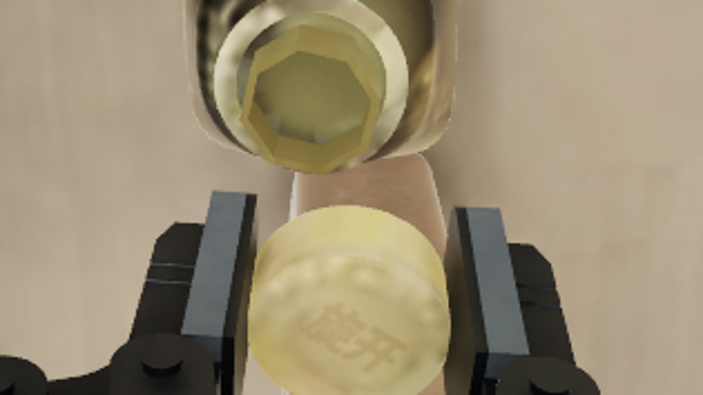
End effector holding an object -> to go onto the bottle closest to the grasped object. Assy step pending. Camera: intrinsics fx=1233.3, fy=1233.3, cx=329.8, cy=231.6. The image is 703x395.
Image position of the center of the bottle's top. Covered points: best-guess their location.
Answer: [309, 110]
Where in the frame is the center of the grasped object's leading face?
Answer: [347, 282]
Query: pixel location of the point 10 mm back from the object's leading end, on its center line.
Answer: [345, 323]
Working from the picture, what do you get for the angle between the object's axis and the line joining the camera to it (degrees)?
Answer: 36
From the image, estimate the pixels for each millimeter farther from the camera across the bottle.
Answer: 5.4
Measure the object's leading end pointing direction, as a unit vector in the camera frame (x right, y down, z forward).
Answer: [0.04, -0.56, 0.83]
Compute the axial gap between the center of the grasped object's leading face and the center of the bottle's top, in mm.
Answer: 36
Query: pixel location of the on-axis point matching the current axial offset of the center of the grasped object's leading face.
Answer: [297, 196]
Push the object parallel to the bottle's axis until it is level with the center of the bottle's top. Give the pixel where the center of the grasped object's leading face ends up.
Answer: [352, 186]
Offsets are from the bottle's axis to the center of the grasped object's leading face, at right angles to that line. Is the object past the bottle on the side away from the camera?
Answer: Yes
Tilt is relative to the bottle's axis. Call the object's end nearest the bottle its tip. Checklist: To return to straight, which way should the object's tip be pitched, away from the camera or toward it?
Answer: The tip should be pitched 8° away from the camera.
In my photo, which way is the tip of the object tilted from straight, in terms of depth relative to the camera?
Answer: Toward the camera
